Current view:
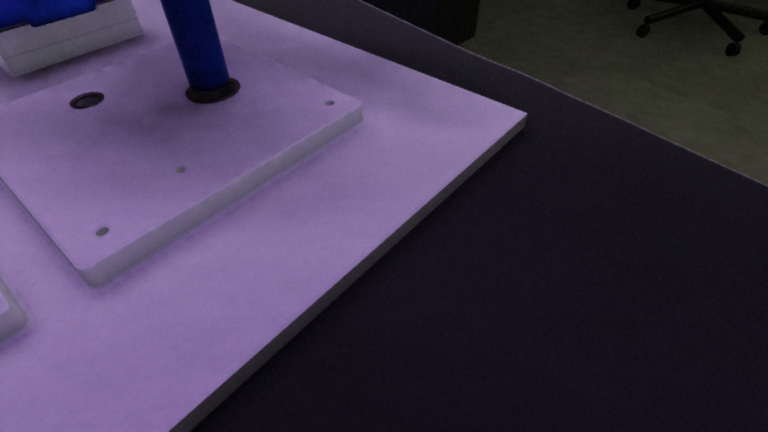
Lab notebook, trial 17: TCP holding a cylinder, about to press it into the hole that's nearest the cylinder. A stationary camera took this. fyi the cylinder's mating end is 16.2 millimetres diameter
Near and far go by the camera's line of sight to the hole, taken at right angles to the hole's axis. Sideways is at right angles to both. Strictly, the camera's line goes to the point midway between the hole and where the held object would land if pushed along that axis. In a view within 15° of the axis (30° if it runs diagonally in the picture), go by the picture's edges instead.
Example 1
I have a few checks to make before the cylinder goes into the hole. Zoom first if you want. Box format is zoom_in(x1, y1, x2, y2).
zoom_in(120, 0, 300, 180)
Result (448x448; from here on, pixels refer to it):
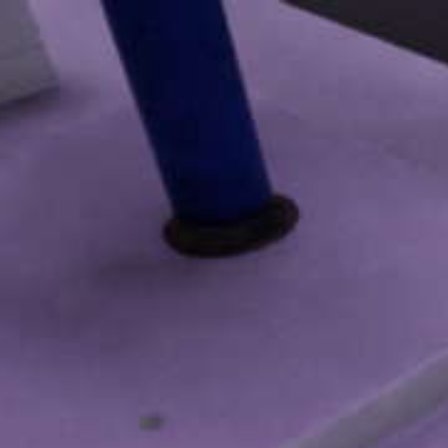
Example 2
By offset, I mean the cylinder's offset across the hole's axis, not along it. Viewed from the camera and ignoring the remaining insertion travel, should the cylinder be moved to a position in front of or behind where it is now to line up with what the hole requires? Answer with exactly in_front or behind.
in_front
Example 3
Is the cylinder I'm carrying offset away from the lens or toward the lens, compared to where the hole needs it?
It's offset away from the lens.
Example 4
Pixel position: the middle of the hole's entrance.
(232, 222)
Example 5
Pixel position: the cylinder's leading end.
(225, 207)
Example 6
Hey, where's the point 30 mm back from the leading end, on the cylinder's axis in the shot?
(167, 18)
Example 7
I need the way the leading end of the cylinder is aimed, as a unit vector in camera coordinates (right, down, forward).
[-0.01, 0.70, 0.71]
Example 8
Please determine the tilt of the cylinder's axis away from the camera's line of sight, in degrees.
64 degrees
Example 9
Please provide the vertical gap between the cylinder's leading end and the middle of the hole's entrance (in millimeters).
2 mm
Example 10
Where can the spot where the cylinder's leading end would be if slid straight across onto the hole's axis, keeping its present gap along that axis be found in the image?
(228, 211)
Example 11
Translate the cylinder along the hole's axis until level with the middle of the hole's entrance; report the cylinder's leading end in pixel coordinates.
(228, 218)
